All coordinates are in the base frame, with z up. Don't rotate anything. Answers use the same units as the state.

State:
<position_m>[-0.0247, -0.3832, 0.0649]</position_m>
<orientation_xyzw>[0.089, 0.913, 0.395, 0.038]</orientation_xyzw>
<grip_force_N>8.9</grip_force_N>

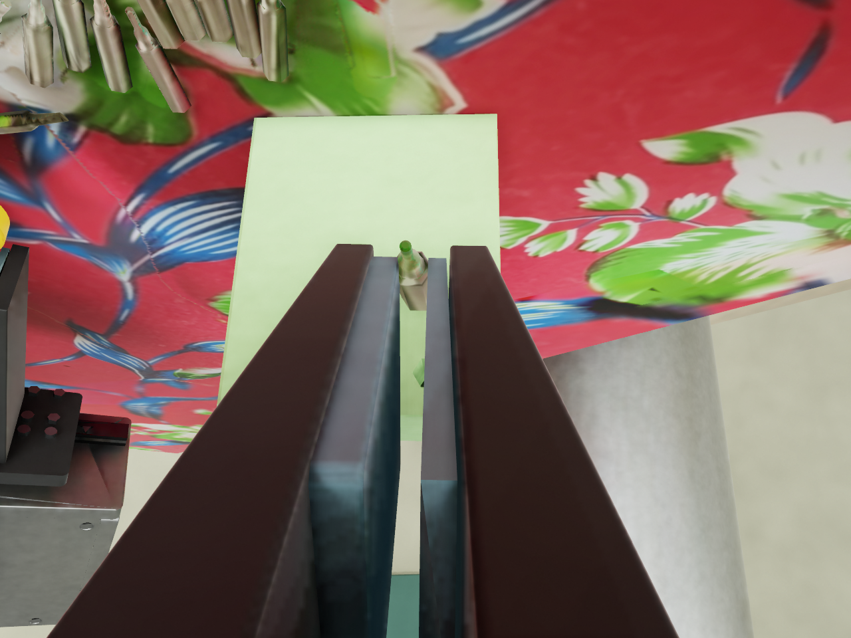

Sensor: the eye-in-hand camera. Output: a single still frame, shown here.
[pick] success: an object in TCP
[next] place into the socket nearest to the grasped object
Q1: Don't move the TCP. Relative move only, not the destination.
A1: [0.0000, 0.0000, 0.0000]
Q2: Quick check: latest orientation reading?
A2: [0.089, 0.913, 0.395, 0.038]
